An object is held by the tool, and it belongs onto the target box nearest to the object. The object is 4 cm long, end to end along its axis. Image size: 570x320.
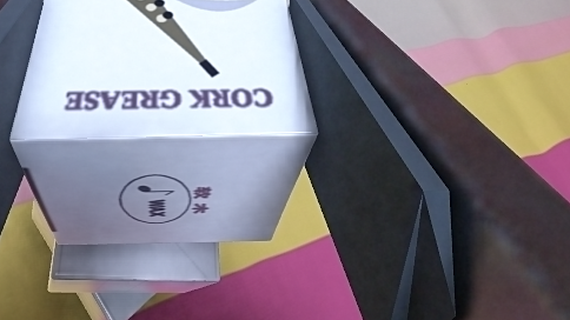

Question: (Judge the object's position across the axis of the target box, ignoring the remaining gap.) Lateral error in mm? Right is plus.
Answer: -1 mm
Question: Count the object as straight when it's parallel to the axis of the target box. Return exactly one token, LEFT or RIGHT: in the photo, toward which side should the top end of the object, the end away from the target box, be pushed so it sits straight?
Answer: RIGHT
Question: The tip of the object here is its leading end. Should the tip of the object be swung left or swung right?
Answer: It should be swung left.
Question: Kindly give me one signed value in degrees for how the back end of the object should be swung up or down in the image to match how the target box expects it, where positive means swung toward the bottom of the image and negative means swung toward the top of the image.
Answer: +9°
